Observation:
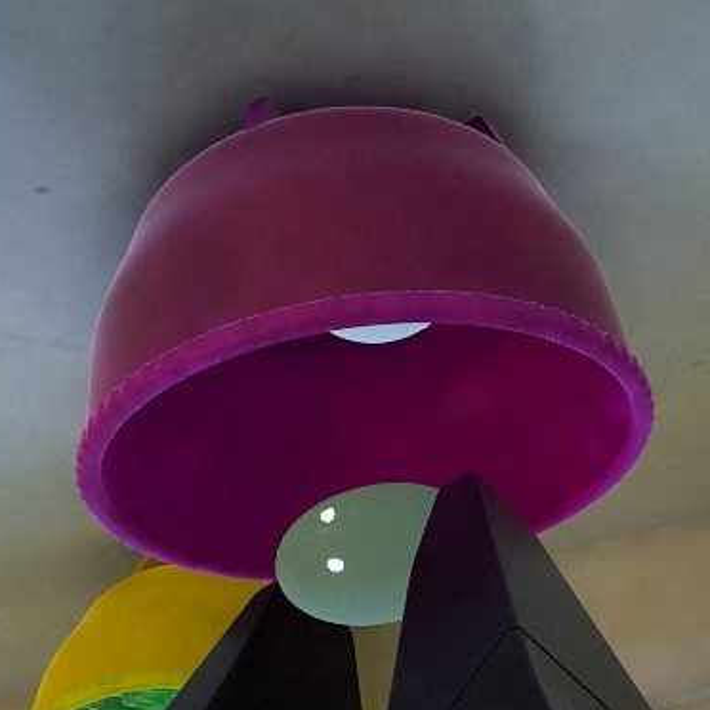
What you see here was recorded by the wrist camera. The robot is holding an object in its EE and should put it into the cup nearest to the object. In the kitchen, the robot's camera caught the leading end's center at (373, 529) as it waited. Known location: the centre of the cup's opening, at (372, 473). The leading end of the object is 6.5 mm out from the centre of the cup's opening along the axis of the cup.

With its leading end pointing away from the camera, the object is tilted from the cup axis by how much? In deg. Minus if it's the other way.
8
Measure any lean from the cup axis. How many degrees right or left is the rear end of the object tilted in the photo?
4° right.
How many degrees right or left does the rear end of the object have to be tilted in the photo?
4° left.
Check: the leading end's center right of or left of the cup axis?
Left
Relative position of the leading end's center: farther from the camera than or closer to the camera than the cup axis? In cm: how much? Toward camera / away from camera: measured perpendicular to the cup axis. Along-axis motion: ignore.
Closer, 0.07 cm
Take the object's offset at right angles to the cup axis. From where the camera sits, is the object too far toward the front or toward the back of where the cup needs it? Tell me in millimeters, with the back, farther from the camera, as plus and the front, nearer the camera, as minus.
-0.7 mm
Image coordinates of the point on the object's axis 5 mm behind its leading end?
(382, 573)
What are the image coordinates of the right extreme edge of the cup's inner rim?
(633, 439)
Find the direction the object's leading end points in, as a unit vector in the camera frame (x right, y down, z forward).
[-0.19, -0.74, 0.65]
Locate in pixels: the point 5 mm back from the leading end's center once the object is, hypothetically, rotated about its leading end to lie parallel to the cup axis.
(379, 576)
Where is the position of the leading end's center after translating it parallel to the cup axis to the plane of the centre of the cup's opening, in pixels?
(365, 471)
